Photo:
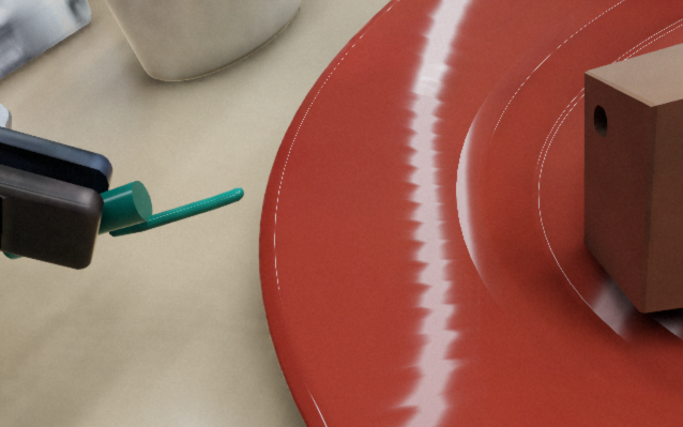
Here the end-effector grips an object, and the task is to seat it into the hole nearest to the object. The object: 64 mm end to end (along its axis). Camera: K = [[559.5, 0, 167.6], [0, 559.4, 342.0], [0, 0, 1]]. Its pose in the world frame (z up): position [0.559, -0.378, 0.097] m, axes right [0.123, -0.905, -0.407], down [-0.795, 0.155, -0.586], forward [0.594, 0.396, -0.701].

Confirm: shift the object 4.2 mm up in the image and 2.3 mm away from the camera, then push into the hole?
No. That move goes the wrong way. Tilt the object's back end 2 degrees towards the camera, pivoting on its leading end. Move the object 4.2 mm down in the image and 2.3 mm away from the camera. Then slide it straight in.

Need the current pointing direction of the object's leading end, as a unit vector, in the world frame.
[-0.01, -1.00, 0.05]

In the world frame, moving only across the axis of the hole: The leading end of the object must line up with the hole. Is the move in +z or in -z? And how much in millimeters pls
-z, 4.8 mm

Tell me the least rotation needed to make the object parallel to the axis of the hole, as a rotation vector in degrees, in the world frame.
[3, 0, 1]

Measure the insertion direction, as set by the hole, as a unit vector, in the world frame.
[0.00, -1.00, 0.00]
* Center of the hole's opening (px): (600, 120)
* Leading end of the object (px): (243, 192)
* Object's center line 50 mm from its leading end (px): (59, 249)
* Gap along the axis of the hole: 64.5 mm
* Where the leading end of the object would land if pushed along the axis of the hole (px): (602, 94)
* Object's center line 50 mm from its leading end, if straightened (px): (53, 244)
